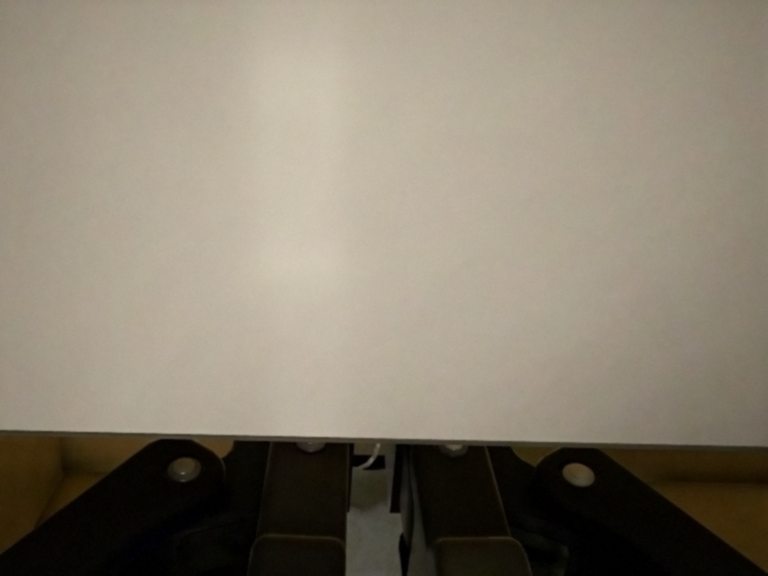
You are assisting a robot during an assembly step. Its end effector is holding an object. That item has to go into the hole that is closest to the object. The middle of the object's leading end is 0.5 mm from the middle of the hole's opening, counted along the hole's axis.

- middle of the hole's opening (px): (357, 462)
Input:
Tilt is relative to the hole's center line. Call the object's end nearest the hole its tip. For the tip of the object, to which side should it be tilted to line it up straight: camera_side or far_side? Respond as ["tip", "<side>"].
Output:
["tip", "far_side"]
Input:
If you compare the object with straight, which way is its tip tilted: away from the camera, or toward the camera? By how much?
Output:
Toward the camera, 8 degrees
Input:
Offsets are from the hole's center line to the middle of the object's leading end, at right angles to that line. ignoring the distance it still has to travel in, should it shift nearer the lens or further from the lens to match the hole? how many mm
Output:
further from the lens, 4.2 mm
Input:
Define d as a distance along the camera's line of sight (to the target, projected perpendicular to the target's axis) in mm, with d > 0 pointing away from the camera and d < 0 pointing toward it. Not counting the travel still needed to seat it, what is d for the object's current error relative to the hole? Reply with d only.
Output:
-4.2
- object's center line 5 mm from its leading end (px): (358, 449)
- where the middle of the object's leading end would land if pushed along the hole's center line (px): (357, 473)
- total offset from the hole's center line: 4.2 mm
